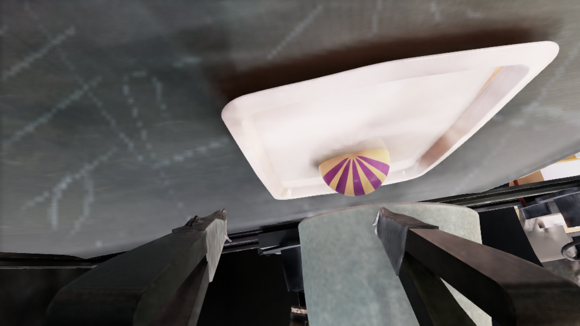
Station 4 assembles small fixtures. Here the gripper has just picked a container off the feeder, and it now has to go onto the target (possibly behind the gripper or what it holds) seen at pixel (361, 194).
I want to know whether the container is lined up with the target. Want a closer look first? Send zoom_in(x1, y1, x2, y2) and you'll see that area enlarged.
zoom_in(270, 36, 560, 326)
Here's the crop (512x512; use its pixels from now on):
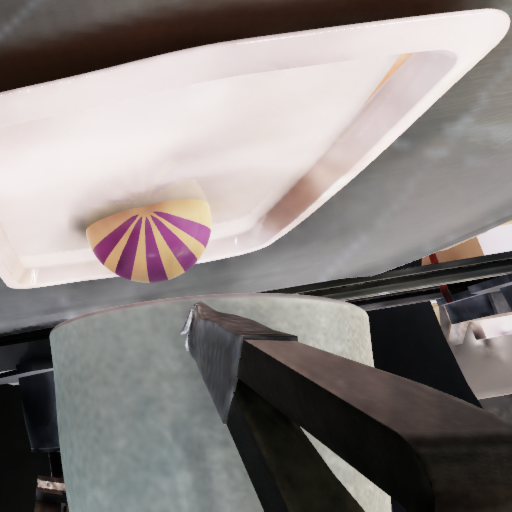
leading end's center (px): (199, 328)
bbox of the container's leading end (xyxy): [50, 290, 366, 352]
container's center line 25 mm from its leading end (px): (206, 391)
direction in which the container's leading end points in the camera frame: [-0.01, -0.93, 0.37]
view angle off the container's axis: 79 degrees
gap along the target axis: 2.51 cm
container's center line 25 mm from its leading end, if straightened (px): (214, 390)
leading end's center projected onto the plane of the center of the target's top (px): (185, 271)
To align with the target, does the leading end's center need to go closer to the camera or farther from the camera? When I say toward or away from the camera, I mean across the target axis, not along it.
farther
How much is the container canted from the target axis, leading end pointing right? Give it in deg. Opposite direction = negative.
7
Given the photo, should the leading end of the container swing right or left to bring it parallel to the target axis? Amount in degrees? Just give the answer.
7 degrees left
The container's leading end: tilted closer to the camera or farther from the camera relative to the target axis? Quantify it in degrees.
5 degrees farther
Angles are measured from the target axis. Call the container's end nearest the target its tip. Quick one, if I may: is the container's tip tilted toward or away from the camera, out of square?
Away
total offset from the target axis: 1.34 cm
